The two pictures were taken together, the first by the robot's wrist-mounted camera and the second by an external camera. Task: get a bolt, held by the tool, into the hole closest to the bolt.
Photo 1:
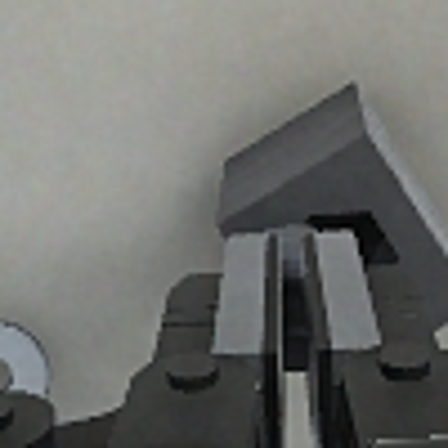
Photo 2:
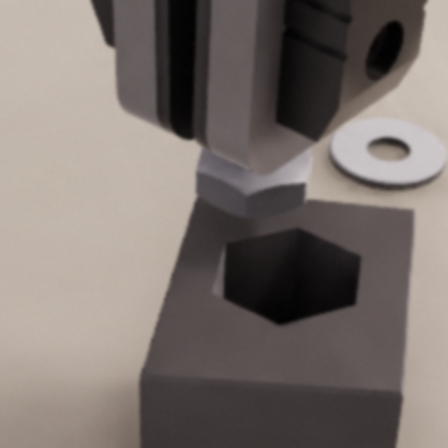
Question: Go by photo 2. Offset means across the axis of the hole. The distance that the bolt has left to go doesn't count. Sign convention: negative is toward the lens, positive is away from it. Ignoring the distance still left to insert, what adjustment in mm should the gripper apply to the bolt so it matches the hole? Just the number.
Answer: -6.5

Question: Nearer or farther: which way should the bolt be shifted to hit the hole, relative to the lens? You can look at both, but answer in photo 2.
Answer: Nearer

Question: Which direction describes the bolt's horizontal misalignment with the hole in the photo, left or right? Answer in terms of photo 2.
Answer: Left
